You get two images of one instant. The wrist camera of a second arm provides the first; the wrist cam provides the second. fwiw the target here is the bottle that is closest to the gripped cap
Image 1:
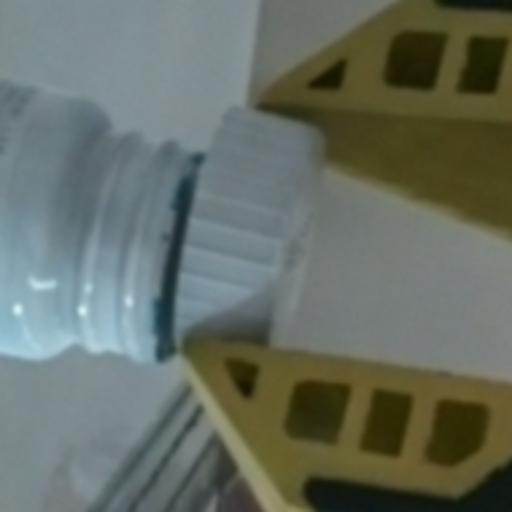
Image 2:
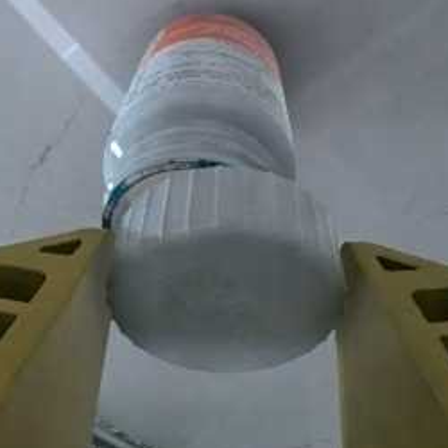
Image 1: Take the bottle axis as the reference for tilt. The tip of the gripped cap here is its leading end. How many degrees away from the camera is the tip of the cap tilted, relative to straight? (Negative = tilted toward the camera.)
-2.5°
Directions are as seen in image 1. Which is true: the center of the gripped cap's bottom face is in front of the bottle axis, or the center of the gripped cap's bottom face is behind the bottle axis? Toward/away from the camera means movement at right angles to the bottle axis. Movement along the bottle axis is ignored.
Behind
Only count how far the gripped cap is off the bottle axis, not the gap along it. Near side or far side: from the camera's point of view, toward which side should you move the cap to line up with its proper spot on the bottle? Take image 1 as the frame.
Near side
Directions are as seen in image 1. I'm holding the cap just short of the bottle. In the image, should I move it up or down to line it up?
down
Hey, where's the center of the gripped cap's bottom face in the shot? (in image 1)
(206,230)
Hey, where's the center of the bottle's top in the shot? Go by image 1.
(188,258)
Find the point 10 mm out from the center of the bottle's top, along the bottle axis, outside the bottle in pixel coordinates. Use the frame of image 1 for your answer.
(249,273)
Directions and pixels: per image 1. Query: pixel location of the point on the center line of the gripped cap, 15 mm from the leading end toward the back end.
(296,252)
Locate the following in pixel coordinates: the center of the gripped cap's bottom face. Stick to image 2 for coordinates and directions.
(226,252)
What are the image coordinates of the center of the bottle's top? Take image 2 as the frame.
(192,238)
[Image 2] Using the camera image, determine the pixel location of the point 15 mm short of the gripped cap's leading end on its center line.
(225,313)
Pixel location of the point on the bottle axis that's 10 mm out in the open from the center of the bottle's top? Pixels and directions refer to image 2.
(188,275)
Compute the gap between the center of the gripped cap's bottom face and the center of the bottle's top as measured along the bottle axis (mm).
1 mm
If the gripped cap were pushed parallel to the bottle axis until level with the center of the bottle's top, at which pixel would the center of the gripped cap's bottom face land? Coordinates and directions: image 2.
(226,249)
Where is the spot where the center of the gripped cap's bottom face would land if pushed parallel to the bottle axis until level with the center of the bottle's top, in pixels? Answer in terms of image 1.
(200,228)
